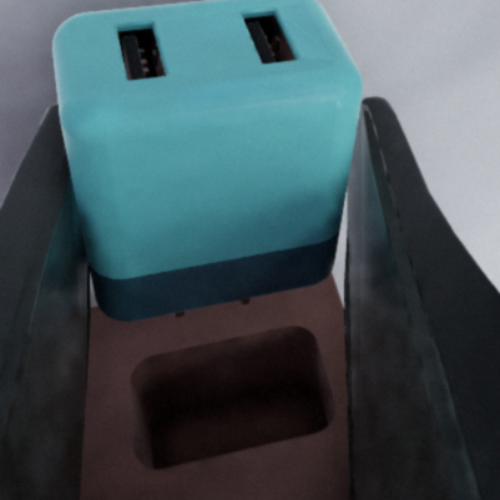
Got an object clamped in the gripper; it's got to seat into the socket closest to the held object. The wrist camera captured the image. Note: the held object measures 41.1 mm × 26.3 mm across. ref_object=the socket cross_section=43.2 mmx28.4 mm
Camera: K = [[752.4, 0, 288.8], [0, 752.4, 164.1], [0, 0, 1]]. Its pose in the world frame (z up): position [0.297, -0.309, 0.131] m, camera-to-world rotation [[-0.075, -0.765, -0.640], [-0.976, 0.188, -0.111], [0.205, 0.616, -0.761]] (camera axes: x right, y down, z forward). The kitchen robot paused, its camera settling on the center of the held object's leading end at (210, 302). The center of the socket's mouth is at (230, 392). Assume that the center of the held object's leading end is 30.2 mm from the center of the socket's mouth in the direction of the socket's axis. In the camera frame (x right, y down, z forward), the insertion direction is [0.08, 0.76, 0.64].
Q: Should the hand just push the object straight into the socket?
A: No. Swing the object's rear end 6.5° to the left and 6.2° further from the camera, pivoting on its leading end. Turn it 4.2° clockwise, as seen from its rear end. Then slide it straight in.
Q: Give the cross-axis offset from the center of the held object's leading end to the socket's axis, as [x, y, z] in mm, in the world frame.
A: [0.0, 0.1, 0.1]
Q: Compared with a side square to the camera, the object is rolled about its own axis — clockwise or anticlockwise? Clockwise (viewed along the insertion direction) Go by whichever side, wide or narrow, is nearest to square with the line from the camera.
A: anticlockwise
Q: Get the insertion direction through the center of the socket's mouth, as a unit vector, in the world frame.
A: [-1.00, 0.00, 0.00]
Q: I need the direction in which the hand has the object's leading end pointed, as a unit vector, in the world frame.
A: [-0.99, 0.12, -0.10]
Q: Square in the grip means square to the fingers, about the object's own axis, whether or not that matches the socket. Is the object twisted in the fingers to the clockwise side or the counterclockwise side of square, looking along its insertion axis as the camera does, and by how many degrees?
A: the counterclockwise side, 11.8 degrees
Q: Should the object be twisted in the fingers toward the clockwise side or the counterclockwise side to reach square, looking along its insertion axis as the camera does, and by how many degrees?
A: the clockwise side, 11.8 degrees
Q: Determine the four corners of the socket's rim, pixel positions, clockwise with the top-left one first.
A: (129, 360), (311, 321), (341, 426), (134, 474)
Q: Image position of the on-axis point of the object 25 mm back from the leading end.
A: (209, 217)
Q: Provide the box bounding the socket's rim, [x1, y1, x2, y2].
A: [129, 321, 341, 474]
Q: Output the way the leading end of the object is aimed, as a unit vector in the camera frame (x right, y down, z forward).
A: [-0.06, 0.71, 0.70]
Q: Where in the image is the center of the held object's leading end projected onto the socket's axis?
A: (210, 303)
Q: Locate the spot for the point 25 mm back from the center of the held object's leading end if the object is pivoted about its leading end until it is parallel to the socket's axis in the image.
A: (190, 209)
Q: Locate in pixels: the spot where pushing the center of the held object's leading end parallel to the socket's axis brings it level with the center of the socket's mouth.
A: (230, 391)
